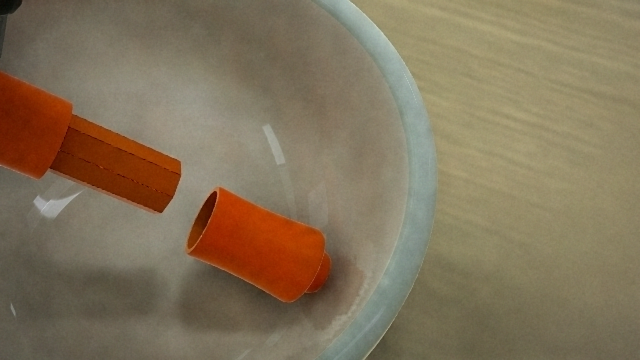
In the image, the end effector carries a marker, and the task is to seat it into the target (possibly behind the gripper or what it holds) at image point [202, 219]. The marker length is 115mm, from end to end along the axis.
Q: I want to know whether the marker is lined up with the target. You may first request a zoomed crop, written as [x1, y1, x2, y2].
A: [0, 20, 340, 360]
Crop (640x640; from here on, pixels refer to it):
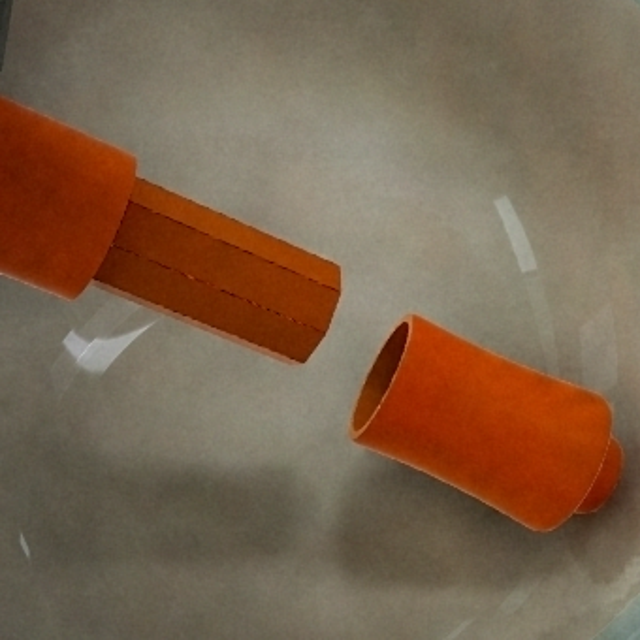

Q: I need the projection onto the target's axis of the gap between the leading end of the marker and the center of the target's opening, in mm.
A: 11 mm

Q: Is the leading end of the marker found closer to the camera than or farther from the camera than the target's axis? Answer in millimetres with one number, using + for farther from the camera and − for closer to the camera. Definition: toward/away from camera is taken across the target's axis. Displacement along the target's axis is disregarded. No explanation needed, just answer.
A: -4

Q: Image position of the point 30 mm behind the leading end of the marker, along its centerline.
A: (75, 215)

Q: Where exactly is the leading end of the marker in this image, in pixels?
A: (314, 315)

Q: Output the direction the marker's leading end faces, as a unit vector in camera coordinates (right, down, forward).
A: [0.80, 0.37, 0.46]

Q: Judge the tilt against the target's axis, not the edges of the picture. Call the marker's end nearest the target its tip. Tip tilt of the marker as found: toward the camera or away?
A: As found, the tip is tilted 10.5° away from the camera.

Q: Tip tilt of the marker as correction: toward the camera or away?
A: As correction, the tip should be tilted 10.5° toward the camera.

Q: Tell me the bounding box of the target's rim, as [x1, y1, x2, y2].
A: [353, 321, 408, 431]

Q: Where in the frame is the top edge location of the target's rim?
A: (406, 321)

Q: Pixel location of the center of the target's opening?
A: (380, 376)

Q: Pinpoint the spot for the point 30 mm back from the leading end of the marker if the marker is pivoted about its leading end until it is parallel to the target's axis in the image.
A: (76, 203)

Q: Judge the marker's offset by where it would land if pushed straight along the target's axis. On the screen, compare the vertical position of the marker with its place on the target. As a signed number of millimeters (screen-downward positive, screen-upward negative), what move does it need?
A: +3 mm

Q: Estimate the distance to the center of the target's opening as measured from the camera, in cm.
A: 20.6 cm

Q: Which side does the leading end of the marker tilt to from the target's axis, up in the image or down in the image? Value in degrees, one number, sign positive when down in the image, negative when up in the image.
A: -2.4

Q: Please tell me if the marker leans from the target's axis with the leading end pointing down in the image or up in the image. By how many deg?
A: up, 2.4 degrees

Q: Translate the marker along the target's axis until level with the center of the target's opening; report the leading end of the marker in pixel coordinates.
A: (398, 354)

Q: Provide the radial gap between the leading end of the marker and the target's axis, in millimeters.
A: 5 mm
